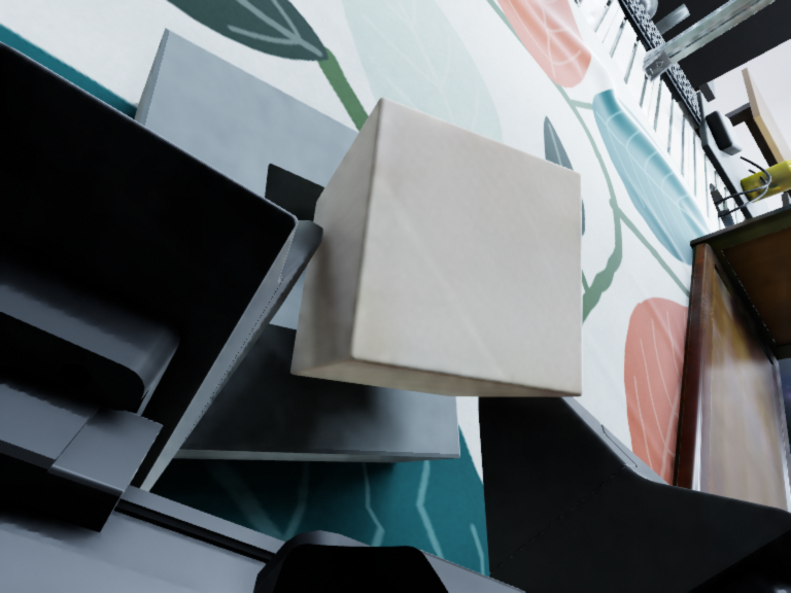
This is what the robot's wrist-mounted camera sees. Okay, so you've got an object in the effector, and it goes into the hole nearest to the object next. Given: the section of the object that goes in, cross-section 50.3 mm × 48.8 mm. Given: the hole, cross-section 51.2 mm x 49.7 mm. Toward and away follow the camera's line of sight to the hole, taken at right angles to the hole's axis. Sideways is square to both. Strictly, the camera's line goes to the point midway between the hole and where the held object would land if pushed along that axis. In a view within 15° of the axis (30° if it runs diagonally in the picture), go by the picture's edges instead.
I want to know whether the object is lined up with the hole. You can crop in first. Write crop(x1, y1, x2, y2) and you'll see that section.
crop(160, 100, 610, 550)
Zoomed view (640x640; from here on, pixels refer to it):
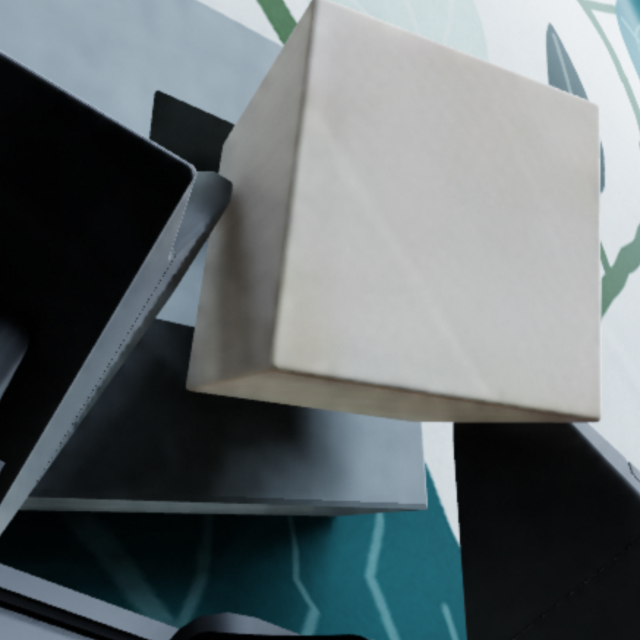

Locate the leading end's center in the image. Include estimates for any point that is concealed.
x=321, y=285

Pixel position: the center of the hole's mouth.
x=250, y=228

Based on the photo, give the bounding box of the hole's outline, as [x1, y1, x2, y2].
[128, 89, 340, 359]

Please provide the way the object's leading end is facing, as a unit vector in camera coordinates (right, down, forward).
[-0.39, 0.19, 0.90]

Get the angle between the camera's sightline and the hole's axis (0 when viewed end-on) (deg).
40°

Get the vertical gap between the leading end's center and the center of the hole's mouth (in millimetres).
12.6 mm

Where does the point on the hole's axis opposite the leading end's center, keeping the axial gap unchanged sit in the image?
x=283, y=206

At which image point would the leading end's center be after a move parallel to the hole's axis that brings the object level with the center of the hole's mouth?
x=286, y=303

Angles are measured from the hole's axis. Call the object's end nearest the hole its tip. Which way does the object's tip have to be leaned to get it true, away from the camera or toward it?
Toward

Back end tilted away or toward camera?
toward

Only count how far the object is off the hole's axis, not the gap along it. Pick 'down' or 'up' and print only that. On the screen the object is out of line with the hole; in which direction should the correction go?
up

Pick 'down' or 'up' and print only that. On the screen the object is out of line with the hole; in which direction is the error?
down
